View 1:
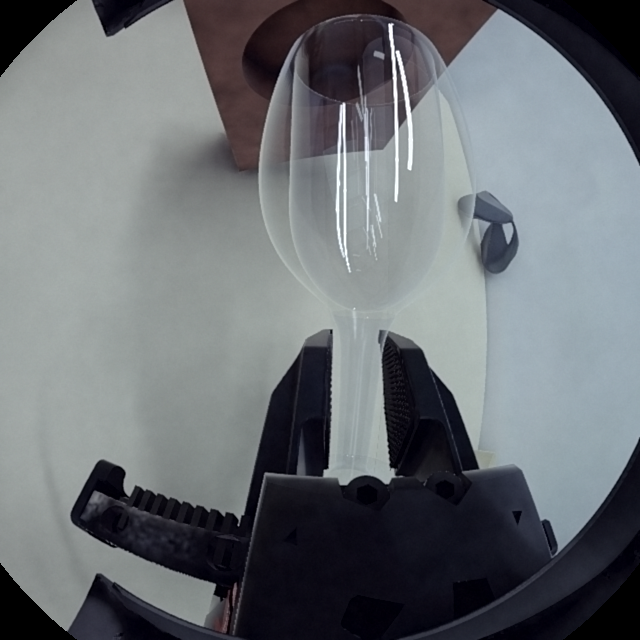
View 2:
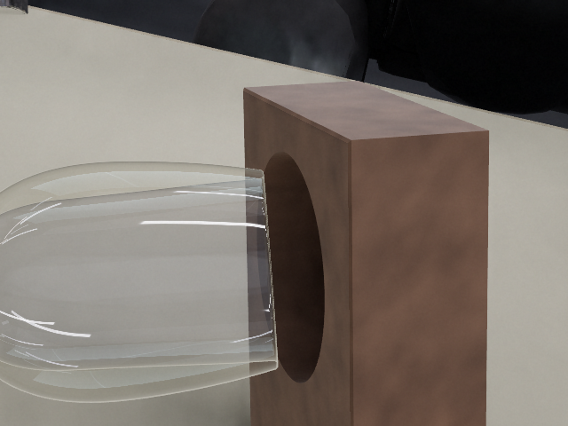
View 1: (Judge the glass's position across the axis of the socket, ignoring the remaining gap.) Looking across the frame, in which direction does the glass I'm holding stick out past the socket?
To the right.
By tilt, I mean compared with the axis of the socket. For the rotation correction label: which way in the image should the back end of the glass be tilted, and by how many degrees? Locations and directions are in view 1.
Right, 15°
